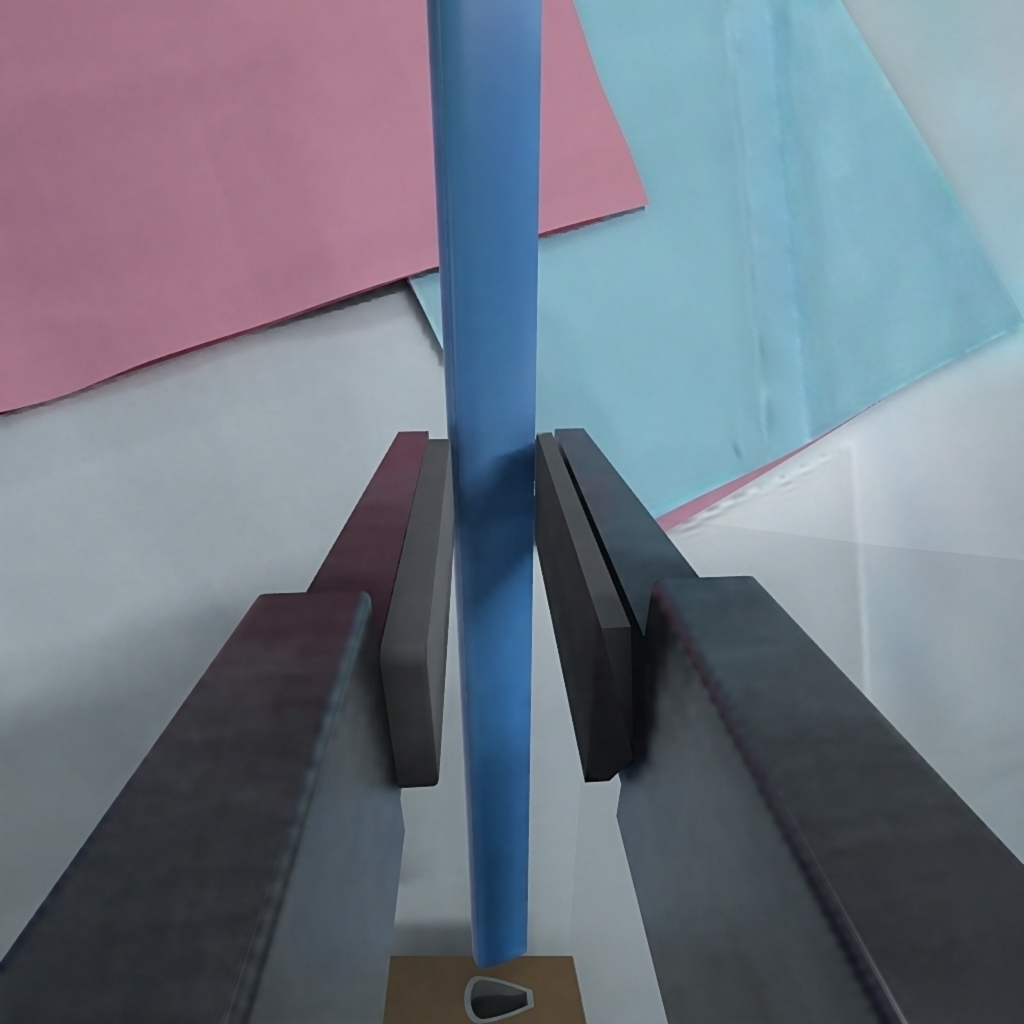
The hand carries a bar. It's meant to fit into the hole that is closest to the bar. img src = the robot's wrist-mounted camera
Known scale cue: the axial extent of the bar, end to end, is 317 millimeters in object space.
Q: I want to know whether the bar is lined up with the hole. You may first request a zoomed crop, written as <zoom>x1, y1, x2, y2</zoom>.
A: <zoom>320, 740, 590, 1010</zoom>
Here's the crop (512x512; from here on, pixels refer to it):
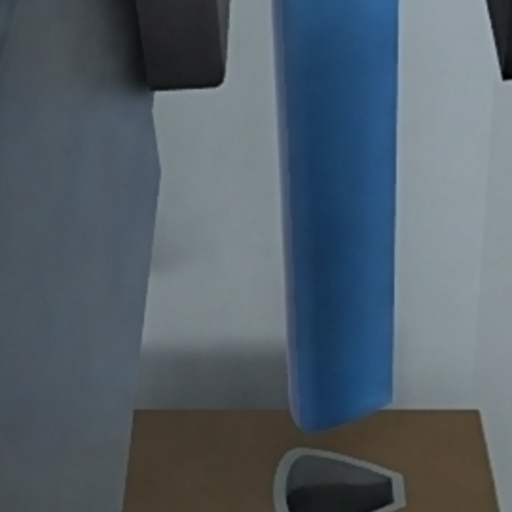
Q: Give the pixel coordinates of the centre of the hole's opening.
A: (339, 490)
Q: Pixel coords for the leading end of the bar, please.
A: (340, 395)
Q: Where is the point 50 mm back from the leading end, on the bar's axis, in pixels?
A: (335, 113)
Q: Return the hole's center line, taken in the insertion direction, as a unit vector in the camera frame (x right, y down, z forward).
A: [-0.10, 0.98, 0.15]
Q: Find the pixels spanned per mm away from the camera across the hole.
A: 7.6
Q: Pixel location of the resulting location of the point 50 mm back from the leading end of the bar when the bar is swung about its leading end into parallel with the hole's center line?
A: (379, 36)
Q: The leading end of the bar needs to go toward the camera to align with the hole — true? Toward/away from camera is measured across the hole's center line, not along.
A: no
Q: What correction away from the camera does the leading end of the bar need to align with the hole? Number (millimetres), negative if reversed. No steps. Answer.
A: +9
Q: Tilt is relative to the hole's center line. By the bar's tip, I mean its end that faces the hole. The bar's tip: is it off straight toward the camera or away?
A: Away, by 14.1°.
